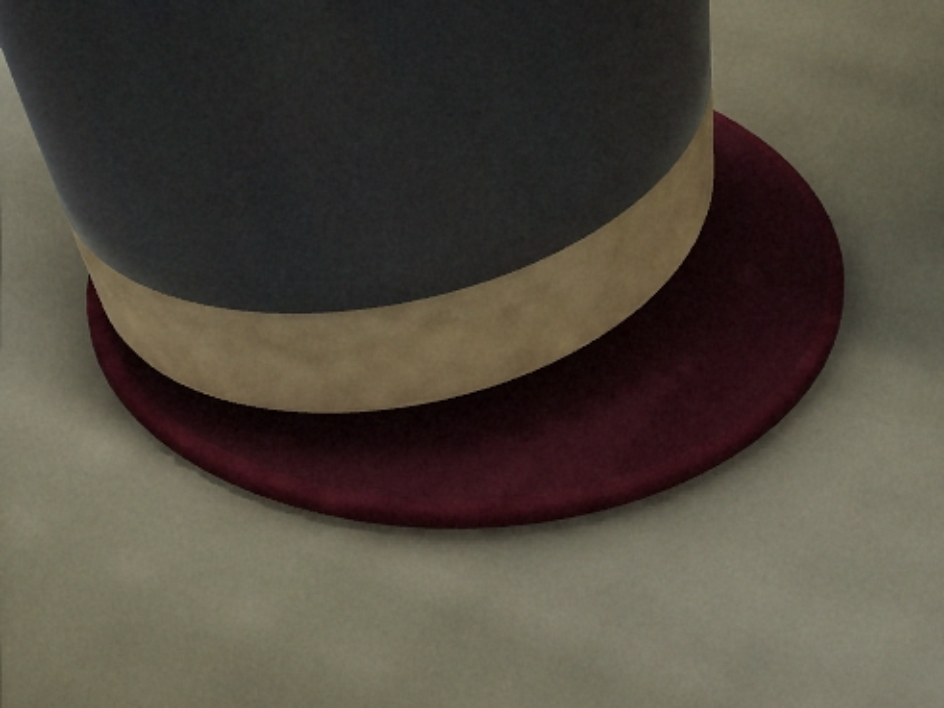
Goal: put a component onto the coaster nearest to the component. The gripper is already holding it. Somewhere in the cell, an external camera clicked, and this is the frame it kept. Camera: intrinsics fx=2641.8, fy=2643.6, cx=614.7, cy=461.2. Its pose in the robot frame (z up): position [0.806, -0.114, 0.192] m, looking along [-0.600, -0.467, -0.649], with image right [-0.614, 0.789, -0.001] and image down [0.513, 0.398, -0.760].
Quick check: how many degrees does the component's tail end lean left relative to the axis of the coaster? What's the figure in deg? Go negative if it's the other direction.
7
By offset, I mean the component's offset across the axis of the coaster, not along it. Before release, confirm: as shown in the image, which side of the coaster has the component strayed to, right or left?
Left
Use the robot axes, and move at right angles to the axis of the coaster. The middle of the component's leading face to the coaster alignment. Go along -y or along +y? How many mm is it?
+y, 6.4 mm
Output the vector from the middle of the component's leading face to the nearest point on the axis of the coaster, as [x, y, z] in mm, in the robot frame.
[-3.7, 6.4, 0.0]
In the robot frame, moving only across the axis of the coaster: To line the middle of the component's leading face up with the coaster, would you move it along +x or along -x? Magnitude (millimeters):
-x, 3.7 mm
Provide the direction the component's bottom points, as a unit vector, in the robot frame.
[-0.08, 0.10, -0.99]
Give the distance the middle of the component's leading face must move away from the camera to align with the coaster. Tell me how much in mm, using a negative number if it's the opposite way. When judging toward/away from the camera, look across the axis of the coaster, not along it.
-1.6
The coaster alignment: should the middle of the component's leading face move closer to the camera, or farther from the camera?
closer
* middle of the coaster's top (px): [469, 260]
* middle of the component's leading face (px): [406, 219]
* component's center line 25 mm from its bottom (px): [366, 39]
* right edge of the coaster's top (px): [847, 241]
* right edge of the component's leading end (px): [715, 170]
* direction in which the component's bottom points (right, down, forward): [0.13, 0.75, 0.64]
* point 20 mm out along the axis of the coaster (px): [463, 120]
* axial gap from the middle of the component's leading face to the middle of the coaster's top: 5.4 mm
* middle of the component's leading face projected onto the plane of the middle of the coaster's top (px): [409, 255]
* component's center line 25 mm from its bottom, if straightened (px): [395, 38]
